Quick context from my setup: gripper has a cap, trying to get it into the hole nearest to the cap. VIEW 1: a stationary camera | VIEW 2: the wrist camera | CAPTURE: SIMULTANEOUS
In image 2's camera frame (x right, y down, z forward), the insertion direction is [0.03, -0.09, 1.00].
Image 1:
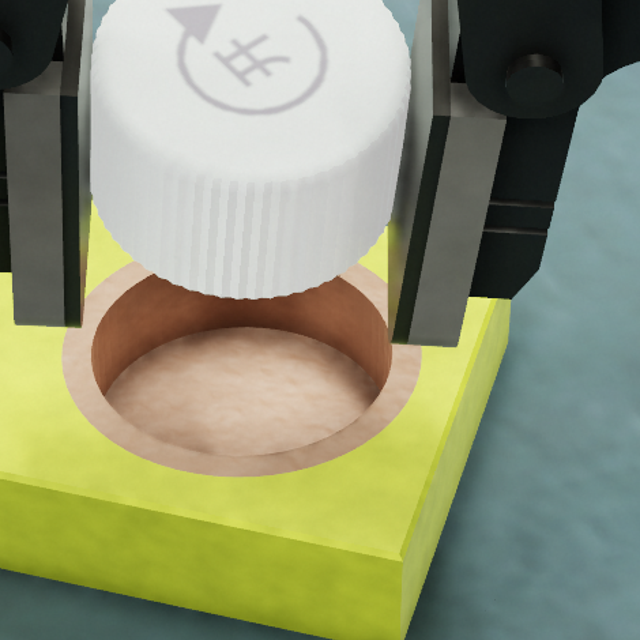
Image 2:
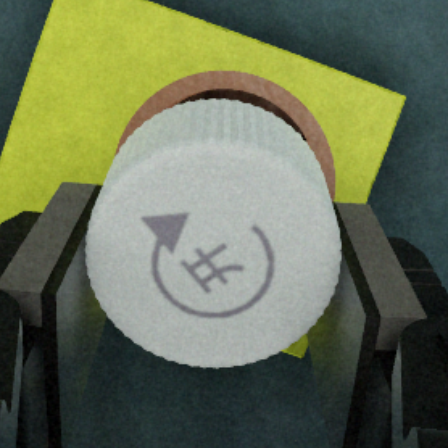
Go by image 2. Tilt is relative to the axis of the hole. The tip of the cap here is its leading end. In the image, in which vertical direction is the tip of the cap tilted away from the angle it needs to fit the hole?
Up
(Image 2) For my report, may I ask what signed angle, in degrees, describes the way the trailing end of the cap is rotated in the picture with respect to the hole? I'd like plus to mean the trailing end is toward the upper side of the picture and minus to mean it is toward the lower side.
-13°
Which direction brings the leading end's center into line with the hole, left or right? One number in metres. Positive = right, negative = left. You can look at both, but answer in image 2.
-0.0005
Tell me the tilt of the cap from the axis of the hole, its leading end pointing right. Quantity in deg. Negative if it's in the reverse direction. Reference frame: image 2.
-3
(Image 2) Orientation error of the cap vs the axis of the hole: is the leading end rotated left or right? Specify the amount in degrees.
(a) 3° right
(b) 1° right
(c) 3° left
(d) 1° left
c
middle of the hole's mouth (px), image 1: (241, 350)
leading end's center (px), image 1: (243, 176)
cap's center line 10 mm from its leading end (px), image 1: (248, 113)
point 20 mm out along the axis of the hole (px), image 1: (238, 207)
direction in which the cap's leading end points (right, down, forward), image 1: [-0.05, 0.54, 0.84]
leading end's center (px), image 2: (215, 206)
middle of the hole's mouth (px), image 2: (222, 183)
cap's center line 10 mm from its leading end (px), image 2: (214, 235)
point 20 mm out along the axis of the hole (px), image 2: (214, 201)
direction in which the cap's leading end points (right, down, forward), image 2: [-0.02, -0.32, 0.95]
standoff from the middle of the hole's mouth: 0.0241 m
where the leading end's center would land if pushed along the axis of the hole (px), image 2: (225, 183)
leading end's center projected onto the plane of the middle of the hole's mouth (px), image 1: (246, 350)
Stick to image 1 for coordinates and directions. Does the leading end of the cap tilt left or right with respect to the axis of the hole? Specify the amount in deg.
3° left
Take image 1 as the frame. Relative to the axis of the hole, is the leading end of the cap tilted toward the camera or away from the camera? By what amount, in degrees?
13° away
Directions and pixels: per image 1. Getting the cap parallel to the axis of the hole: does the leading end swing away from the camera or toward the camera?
toward
